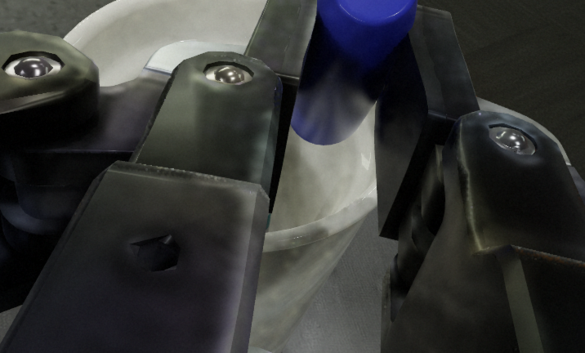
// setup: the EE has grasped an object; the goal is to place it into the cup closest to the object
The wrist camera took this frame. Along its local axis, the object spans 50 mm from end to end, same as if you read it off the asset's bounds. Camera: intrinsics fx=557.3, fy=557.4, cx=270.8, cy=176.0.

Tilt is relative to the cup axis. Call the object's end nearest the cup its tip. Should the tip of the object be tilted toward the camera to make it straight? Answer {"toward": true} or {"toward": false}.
{"toward": true}
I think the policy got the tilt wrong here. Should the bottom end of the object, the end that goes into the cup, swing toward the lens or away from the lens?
toward
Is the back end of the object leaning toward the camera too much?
Yes
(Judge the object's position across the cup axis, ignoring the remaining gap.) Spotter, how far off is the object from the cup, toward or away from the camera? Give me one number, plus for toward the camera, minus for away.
+8.2 mm
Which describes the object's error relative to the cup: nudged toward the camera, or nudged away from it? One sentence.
It's nudged toward the camera.
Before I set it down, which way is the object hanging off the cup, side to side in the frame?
Right
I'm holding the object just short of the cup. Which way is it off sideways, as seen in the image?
Right.
